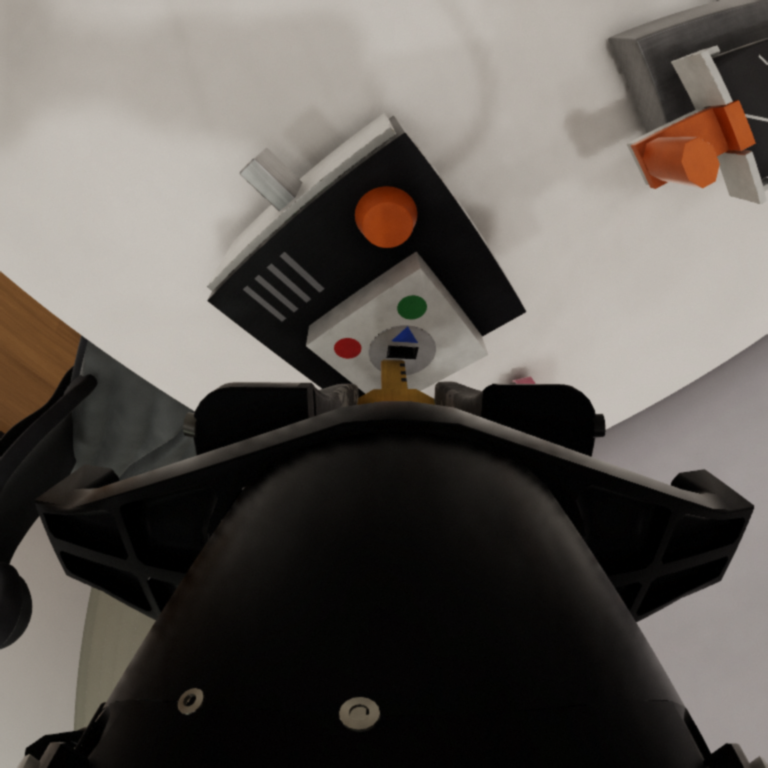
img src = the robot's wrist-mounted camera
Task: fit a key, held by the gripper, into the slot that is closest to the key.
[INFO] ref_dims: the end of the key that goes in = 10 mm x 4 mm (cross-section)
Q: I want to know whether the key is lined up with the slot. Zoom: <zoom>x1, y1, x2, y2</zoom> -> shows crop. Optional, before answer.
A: <zoom>330, 300, 460, 430</zoom>
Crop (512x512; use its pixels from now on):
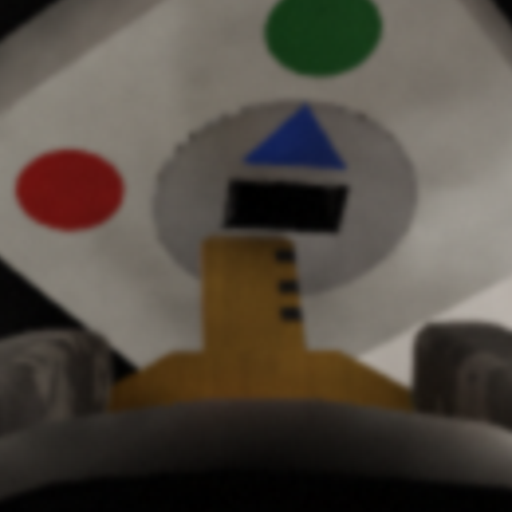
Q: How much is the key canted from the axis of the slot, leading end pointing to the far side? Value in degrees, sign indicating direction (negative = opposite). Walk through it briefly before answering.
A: If it were straight, the key would be seen about 44° from end-on
It's seen about 31° from end-on
Its rear end leans 44 - 31 = 13° to the near side, so its leading end points to the far side
Final answer: 13
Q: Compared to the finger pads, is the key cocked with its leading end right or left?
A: Left
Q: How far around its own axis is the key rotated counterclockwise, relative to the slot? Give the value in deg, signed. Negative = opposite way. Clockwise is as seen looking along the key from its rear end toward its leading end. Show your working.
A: Across its leading end, its midline runs from [204, 242] to [287, 241]
Matched to the slot, that would run from [204, 238] to [287, 245]
So it's rolled about 6° counterclockwise
Final answer: 6
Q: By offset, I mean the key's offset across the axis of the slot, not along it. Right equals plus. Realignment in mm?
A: 4.7 mm
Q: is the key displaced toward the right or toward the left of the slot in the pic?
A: toward the left
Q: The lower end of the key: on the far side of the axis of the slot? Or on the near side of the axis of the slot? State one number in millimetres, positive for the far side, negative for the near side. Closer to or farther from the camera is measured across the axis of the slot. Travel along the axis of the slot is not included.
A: -0.7
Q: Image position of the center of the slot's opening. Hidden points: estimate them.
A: [285, 206]
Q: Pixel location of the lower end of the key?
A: [246, 242]
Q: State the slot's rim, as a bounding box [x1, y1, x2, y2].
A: [228, 183, 342, 229]
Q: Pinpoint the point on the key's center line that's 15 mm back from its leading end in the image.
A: [251, 318]
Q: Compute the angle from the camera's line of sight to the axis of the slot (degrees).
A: 42
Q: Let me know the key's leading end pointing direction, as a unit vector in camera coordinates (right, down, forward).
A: [-0.02, -0.56, 0.83]
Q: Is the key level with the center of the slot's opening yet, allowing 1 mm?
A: No
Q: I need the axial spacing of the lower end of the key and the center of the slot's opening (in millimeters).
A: 5.7
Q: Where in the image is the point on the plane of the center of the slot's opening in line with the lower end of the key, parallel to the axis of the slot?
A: [242, 207]
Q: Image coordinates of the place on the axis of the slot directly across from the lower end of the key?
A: [289, 241]
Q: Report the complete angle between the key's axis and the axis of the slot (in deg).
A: 13
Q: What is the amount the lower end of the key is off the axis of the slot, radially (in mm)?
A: 4.8
